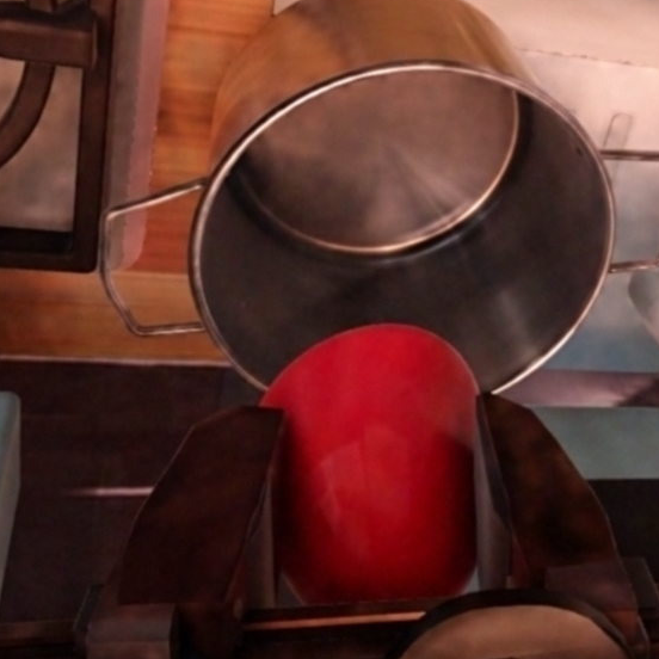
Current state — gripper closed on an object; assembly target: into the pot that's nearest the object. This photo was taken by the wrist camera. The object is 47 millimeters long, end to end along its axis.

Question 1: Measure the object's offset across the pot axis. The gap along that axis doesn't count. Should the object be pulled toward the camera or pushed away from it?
pulled
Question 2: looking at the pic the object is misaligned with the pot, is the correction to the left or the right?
to the right
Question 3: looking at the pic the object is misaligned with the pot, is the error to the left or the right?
to the left
